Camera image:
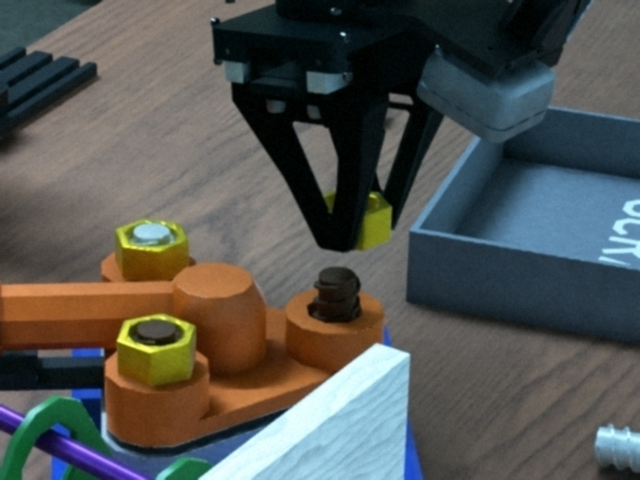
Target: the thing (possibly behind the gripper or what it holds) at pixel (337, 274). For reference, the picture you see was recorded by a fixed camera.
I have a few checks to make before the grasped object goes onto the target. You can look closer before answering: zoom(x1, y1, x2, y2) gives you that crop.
zoom(290, 200, 400, 310)
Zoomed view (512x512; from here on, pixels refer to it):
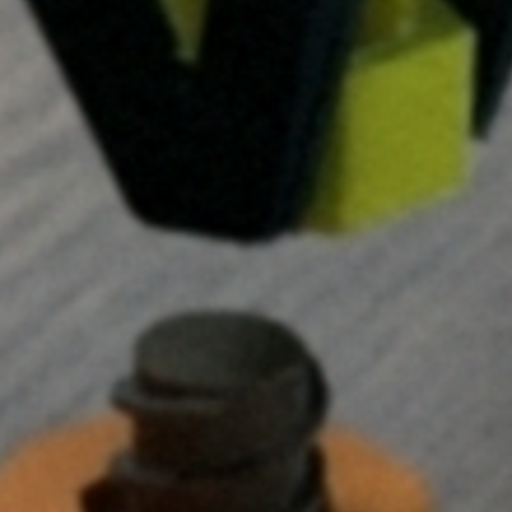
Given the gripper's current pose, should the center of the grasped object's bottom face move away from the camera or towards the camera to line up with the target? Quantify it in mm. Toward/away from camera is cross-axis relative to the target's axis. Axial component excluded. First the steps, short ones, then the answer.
Leading end at [283, 171], target at [221, 347]
Gap along the axis ≈ 16.5 mm
Pushed straight on, it lands at [277, 332]
Its miss has a component of 16.3 px away from the camera
Scale that way ≈ 4.98 px/mm
Offset = 16.3 / 4.98 = 3.3 mm
Answer: Towards, 3.3 mm
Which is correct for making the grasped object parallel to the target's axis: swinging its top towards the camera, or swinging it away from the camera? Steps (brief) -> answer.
Leading end at [283, 171]
10 mm back along its center line: [286, 69]
If it were straight, that would be at [287, 72]
The difference has a component of 3.8 px away from the camera
At about 4.78 px/mm, that's 3.8 / 4.78 = 0.8 mm
Its top leans asin(0.8 / 10) = 5° that way, so its leading end points towards the camera
Answer: Towards
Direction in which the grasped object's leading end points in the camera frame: [-0.02, 0.93, 0.37]
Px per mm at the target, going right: 10.9
